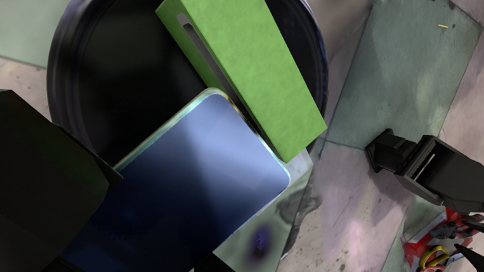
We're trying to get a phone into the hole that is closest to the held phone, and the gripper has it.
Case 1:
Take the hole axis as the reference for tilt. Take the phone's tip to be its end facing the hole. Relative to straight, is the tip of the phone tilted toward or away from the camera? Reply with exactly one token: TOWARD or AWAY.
TOWARD
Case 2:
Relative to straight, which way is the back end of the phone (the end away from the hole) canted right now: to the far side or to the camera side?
Far side
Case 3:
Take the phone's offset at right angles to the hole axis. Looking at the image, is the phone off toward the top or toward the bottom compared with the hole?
It's off toward the bottom of the image.
